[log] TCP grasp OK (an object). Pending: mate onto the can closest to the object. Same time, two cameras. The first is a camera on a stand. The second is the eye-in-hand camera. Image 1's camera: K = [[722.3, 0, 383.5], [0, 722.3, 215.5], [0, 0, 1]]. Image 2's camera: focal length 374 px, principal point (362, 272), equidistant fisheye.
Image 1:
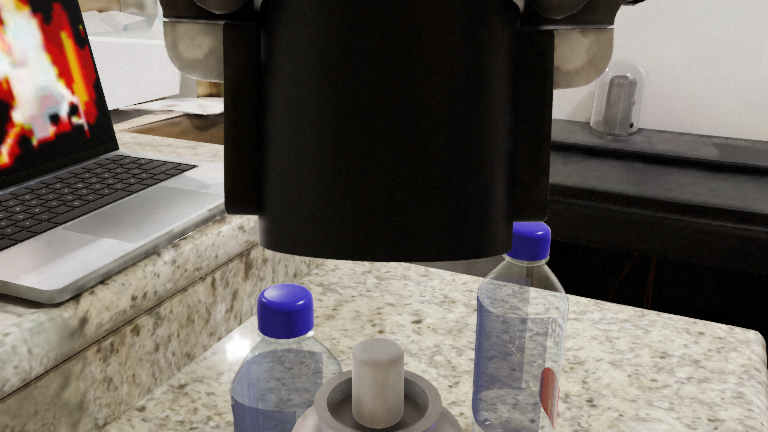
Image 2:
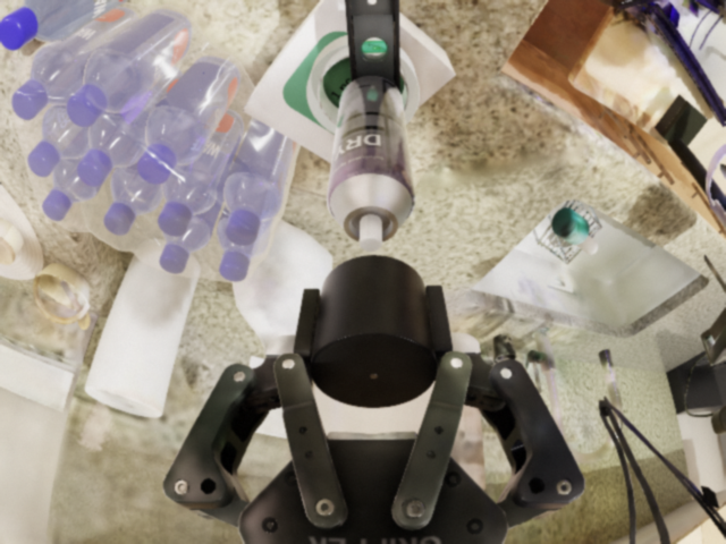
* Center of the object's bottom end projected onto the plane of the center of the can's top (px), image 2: (373, 252)
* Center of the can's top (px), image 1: (377, 348)
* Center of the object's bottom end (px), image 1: (385, 244)
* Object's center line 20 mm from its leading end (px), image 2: (373, 327)
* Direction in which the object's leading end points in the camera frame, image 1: [-0.02, 1.00, 0.09]
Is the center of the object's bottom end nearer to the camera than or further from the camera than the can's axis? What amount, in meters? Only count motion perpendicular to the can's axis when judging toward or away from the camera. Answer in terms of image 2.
0.006 m further
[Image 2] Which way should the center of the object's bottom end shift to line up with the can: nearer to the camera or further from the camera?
Nearer
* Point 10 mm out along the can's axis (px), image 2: (370, 260)
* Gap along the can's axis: 0.028 m
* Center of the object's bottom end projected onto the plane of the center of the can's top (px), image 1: (384, 363)
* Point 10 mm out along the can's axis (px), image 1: (378, 309)
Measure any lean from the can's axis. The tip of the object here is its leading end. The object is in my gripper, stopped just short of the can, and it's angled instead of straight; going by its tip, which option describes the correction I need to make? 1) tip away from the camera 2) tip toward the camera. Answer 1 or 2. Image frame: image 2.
2
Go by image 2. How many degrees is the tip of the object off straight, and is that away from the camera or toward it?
15.5°, away from the camera
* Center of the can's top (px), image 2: (370, 245)
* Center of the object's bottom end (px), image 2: (373, 297)
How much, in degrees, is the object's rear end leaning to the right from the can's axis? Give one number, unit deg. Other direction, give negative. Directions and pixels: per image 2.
0.1
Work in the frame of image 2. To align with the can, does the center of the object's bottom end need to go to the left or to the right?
Left
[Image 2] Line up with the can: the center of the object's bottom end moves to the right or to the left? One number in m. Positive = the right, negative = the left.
-0.002
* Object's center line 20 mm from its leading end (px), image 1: (387, 146)
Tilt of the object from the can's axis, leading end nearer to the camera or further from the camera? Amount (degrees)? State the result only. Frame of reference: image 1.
15.5 deg nearer
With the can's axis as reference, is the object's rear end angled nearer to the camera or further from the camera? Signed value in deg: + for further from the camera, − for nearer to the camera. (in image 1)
15.5
